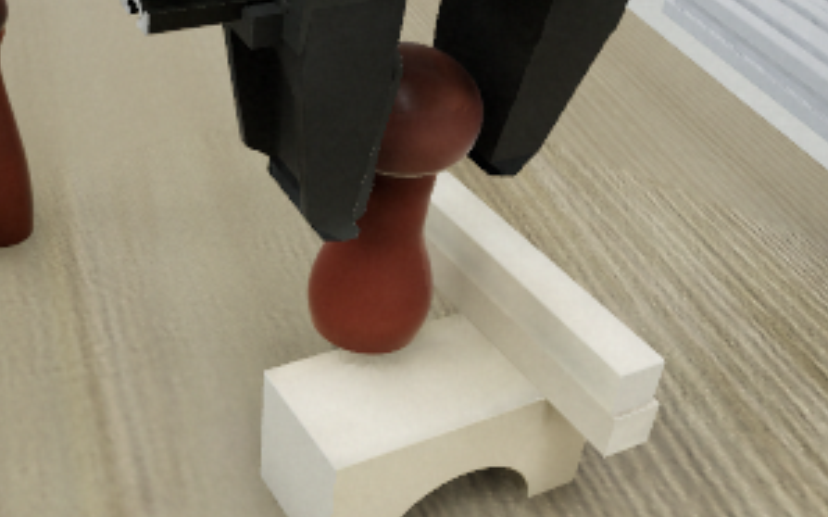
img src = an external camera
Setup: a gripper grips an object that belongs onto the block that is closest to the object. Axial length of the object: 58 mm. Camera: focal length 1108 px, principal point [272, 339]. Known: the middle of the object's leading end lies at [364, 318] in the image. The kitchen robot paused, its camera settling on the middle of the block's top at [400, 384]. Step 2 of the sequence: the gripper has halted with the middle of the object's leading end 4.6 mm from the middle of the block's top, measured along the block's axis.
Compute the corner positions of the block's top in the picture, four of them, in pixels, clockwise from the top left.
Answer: [262, 370], [455, 312], [541, 399], [335, 469]

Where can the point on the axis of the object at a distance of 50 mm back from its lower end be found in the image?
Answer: [403, 98]

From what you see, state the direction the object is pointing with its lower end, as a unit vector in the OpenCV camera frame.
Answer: [-0.07, 0.74, 0.67]

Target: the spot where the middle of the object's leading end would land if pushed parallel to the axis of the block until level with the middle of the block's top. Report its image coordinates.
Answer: [363, 335]

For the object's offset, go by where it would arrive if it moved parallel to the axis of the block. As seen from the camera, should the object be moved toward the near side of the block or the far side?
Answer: near

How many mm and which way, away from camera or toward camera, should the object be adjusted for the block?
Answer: 13.6 mm toward the camera.

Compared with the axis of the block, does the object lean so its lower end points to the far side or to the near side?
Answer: Far side

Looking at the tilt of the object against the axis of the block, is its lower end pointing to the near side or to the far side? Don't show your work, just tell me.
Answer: Far side

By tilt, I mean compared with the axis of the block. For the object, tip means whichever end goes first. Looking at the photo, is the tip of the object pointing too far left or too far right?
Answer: It's pointing too far left.

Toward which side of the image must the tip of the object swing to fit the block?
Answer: Right
